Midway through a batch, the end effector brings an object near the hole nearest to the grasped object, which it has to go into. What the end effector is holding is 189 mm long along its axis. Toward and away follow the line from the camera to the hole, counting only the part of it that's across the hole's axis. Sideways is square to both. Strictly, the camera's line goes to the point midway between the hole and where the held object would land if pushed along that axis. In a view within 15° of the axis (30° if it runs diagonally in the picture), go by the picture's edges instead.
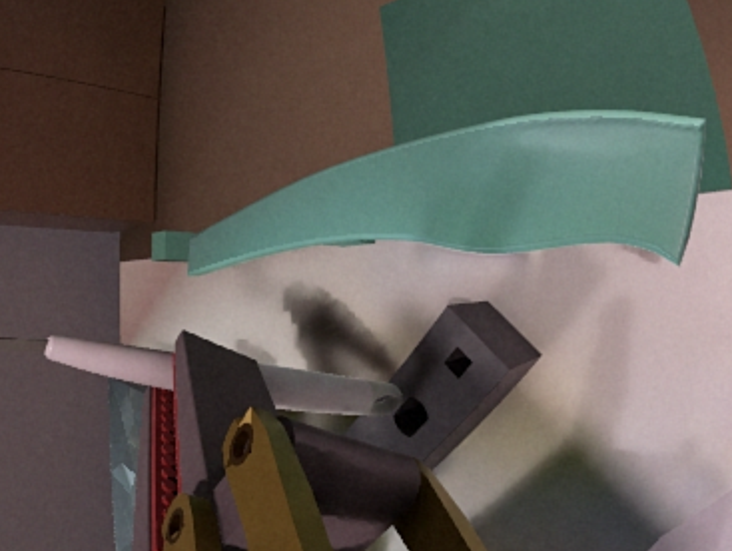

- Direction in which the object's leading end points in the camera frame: [0.79, 0.28, 0.55]
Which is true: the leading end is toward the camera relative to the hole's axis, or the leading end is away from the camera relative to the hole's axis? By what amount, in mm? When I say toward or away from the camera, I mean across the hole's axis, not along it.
1.1 mm away
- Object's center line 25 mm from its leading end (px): (357, 397)
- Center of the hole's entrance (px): (410, 417)
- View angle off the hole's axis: 36°
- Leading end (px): (396, 400)
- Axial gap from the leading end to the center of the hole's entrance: 3.7 mm
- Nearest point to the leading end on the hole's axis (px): (405, 419)
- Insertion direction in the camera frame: [0.79, 0.06, 0.61]
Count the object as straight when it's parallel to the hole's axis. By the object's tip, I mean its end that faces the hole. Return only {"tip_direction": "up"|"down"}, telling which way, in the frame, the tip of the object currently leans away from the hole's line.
{"tip_direction": "down"}
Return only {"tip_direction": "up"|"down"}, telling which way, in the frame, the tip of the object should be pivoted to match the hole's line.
{"tip_direction": "up"}
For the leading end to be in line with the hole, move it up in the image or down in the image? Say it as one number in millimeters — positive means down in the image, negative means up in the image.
8.5
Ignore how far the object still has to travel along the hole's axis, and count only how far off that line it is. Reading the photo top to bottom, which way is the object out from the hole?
Toward the top
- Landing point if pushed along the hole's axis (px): (402, 398)
